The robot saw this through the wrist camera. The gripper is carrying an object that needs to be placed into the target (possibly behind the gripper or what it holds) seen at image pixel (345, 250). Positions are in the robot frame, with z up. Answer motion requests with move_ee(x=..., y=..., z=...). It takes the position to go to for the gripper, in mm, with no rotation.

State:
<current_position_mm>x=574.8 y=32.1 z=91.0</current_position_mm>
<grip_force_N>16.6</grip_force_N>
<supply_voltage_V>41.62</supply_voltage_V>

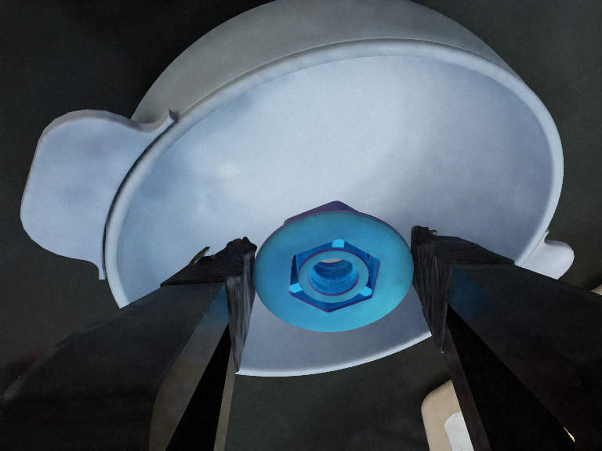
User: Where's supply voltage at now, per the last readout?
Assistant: 41.62 V
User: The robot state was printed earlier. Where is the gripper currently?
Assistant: x=574.8 y=32.1 z=91.0
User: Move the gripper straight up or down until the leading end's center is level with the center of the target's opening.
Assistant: move_ee(x=574.8, y=32.1, z=86.2)
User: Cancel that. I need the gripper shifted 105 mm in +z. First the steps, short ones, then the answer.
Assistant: Now at x=574.8 y=32.1 z=91.0
Move by x=0.0 y=0.0 z=105.0
x: 574.8 + 0.0 = 574.8
y: 32.1 + 0.0 = 32.1
z: 91.0 + 105.0 = 196.0
So: move_ee(x=574.8, y=32.1, z=196.0)
